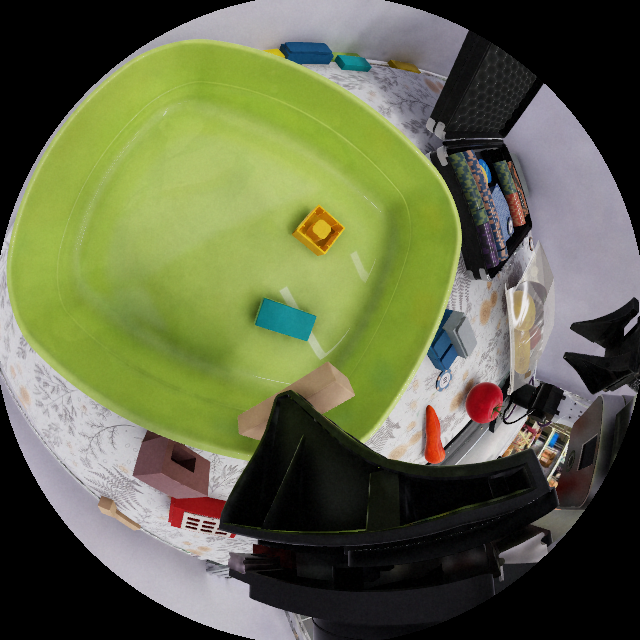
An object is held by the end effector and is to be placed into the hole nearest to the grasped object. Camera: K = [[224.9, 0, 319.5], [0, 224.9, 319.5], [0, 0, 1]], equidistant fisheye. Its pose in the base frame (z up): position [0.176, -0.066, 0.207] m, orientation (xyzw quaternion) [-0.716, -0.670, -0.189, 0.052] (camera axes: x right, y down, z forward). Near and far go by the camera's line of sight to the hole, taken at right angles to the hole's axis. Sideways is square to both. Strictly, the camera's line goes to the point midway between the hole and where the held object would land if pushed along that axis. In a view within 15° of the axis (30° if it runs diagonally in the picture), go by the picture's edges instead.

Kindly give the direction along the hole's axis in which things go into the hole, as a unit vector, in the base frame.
[0.40, -0.88, -0.26]
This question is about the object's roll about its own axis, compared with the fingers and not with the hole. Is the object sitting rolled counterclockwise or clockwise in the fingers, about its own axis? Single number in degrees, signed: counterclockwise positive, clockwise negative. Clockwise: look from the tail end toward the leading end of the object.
+9.7
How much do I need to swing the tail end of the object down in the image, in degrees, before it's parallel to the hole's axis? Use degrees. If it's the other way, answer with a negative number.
+5.9
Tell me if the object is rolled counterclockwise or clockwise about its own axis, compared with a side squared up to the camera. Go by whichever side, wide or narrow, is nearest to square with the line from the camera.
clockwise
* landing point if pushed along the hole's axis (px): (178, 450)
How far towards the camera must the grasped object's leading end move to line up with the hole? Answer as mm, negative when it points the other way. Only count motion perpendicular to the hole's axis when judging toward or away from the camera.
-3.7
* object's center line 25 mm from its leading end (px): (277, 416)
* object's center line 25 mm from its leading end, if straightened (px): (282, 418)
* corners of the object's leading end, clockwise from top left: (236, 415), (262, 425), (265, 442), (238, 434)
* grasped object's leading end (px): (251, 429)
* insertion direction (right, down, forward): [-0.90, 0.43, 0.03]
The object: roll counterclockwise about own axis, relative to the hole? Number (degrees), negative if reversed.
+10.6
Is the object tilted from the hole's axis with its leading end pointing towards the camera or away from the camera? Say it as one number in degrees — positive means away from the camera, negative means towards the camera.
+11.3
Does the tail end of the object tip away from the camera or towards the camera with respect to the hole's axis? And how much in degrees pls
11.3 degrees towards
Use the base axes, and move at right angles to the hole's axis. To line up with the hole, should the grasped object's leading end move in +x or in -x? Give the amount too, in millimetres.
8.1 mm +x
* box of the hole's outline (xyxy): [170, 443, 196, 473]
